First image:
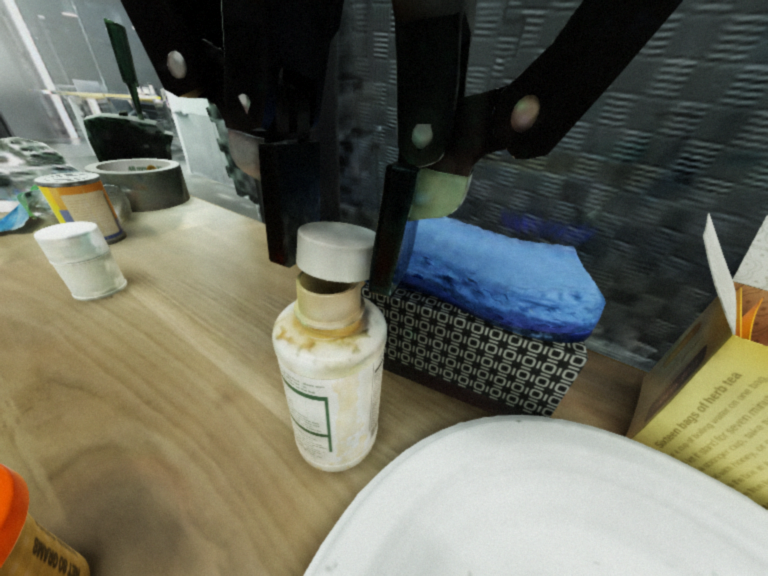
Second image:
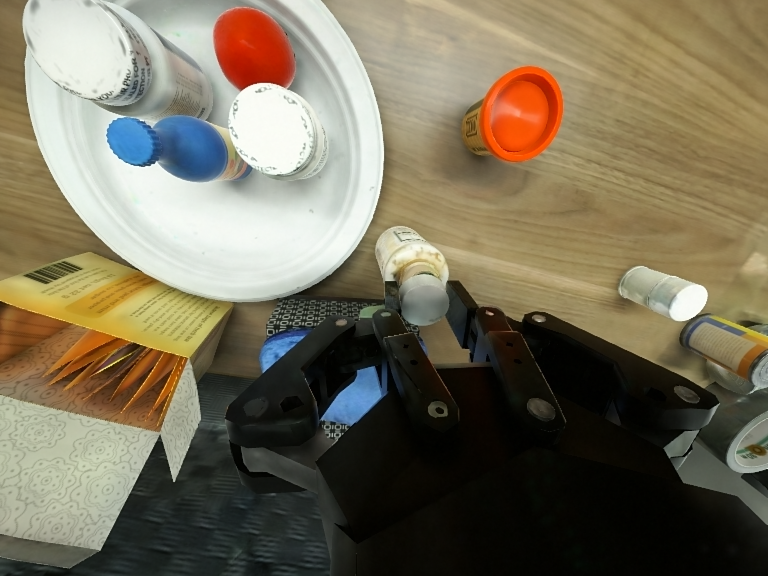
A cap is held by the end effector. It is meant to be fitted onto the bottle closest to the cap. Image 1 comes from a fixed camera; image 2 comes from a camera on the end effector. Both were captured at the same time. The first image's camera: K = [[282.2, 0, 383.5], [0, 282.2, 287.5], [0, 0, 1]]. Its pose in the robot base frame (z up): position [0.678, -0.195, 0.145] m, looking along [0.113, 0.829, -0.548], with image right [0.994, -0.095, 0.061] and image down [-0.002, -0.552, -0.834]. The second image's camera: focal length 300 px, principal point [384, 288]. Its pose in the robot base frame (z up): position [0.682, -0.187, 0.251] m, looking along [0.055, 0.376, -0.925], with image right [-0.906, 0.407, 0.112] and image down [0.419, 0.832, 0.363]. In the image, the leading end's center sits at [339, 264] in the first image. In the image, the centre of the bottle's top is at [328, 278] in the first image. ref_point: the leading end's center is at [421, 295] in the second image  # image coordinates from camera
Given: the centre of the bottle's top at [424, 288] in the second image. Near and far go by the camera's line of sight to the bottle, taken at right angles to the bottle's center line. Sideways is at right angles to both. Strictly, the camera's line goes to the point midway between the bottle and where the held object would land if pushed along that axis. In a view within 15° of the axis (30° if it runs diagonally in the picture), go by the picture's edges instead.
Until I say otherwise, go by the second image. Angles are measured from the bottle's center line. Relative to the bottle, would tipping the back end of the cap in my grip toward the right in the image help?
Yes

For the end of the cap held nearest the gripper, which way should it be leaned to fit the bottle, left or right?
right

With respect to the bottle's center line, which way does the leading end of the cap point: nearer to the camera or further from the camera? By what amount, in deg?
Nearer, 6°

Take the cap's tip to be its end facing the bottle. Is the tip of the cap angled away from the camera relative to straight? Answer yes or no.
no

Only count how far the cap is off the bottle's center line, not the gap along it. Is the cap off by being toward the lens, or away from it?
Away from the lens, 1 mm.

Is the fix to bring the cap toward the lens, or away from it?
Toward the lens, 1 mm.

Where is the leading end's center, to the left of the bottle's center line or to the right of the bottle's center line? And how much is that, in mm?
Left, 4 mm

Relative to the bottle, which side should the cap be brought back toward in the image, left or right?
Right
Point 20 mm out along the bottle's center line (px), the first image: [325, 221]
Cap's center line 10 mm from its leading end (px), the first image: [341, 236]
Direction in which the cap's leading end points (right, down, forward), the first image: [-0.16, 0.89, 0.44]
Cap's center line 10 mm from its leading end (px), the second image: [424, 305]
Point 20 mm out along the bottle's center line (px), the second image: [433, 302]
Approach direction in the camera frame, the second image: [-0.11, -0.36, 0.93]
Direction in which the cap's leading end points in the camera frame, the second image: [-0.06, -0.50, 0.87]
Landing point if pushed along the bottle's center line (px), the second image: [419, 292]
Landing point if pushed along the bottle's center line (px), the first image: [339, 275]
